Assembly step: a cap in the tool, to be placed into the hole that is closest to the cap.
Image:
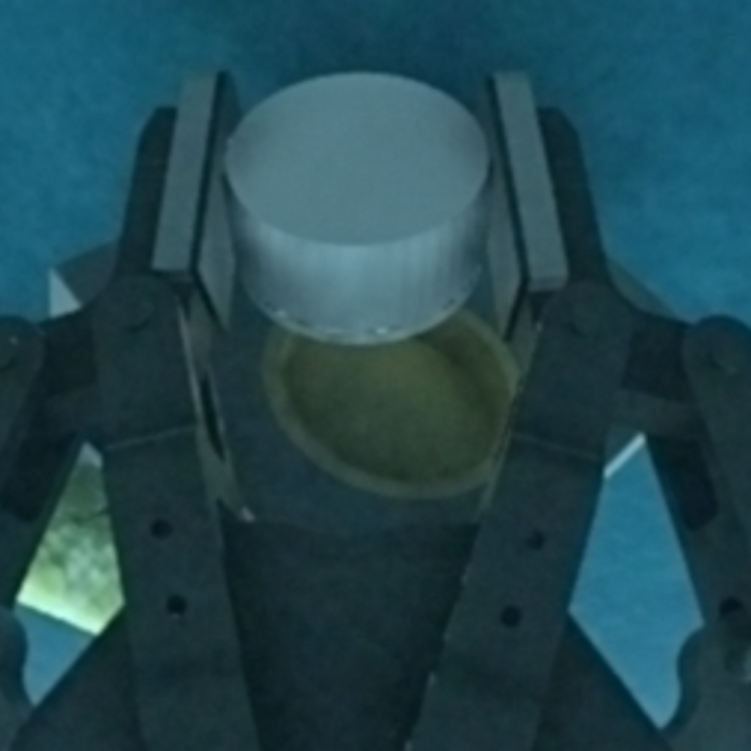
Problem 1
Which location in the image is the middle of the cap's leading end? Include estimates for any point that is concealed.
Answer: (359, 246)
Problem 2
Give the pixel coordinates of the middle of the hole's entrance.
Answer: (399, 378)
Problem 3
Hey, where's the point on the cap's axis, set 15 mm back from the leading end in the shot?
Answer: (358, 179)
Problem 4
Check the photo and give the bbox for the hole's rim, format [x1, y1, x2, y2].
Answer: [280, 290, 511, 482]
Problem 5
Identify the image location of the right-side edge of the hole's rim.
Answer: (510, 420)
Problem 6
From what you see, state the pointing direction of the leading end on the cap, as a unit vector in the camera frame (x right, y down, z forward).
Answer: [0.04, 0.66, 0.75]
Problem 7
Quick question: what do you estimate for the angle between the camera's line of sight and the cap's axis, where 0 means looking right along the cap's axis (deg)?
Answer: 43
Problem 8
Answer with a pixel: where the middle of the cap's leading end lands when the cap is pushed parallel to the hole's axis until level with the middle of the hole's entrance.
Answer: (319, 370)
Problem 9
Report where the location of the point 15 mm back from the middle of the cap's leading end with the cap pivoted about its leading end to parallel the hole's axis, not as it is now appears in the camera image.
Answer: (381, 177)
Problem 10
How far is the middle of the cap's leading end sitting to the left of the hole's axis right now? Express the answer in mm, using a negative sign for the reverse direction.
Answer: 15.1
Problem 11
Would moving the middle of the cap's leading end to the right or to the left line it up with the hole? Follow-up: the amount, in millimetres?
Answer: 15.1 mm right
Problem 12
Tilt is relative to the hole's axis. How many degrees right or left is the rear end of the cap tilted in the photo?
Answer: 13° left.
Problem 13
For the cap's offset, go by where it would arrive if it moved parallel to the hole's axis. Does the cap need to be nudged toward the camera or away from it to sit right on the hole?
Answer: Away from it
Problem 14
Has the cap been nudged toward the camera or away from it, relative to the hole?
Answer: Toward it
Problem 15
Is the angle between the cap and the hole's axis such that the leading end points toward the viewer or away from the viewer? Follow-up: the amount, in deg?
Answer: 7° away
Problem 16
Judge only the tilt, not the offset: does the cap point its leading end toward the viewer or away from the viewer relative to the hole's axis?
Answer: Away
